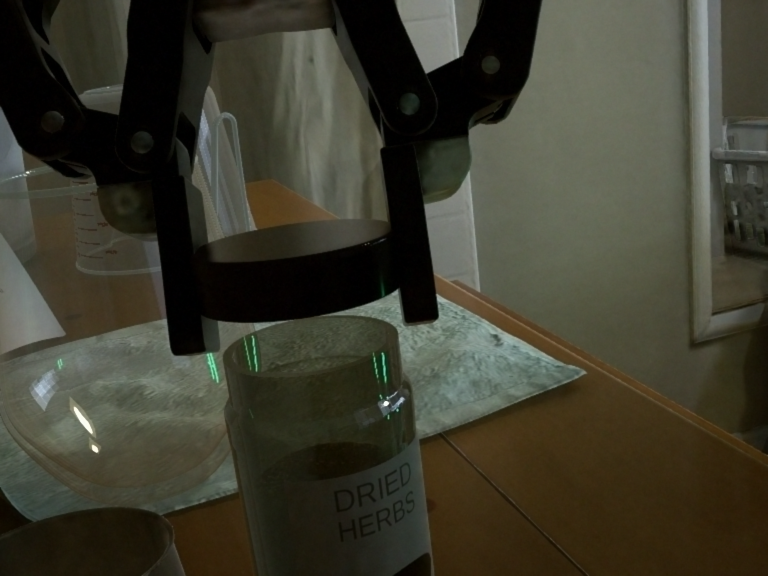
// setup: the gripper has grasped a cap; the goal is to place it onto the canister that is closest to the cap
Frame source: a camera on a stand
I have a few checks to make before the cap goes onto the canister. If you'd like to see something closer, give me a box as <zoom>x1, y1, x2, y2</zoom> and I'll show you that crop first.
<zoom>160, 160, 480, 480</zoom>
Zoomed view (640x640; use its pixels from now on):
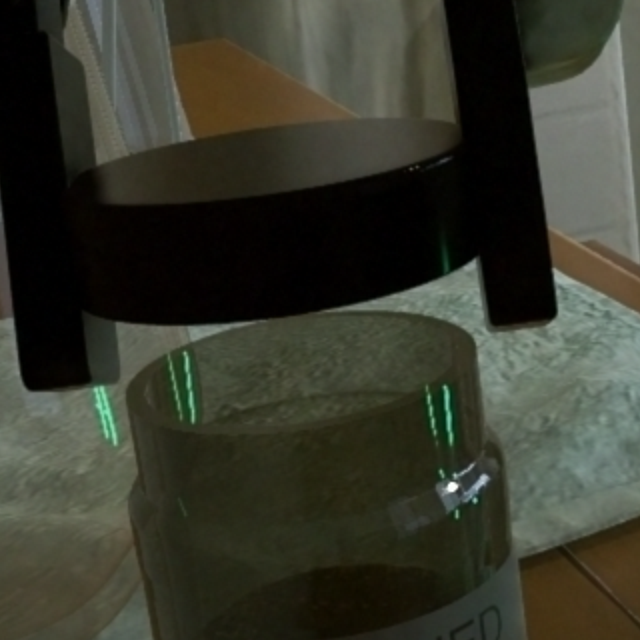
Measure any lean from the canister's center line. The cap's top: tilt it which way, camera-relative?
Toward the camera.
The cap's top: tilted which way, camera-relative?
Away from the camera.
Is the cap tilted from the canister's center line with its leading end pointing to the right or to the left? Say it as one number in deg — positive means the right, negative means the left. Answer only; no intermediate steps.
0
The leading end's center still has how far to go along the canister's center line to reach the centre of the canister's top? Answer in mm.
11.7 mm
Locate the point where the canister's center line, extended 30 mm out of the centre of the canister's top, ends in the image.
(262, 98)
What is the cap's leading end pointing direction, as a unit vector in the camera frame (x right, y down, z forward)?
[0.12, 0.97, 0.23]
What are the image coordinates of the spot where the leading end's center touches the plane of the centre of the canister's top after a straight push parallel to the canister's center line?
(297, 369)
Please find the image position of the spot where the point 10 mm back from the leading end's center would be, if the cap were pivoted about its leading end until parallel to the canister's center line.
(269, 177)
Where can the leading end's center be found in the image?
(282, 267)
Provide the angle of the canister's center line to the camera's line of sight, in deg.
71 deg
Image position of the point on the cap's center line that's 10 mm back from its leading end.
(269, 176)
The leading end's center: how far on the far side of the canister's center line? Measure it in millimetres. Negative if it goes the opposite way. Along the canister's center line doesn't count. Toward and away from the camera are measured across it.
-0.6
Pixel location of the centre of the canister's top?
(301, 367)
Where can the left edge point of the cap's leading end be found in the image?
(76, 297)
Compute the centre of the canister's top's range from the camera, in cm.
21.1 cm
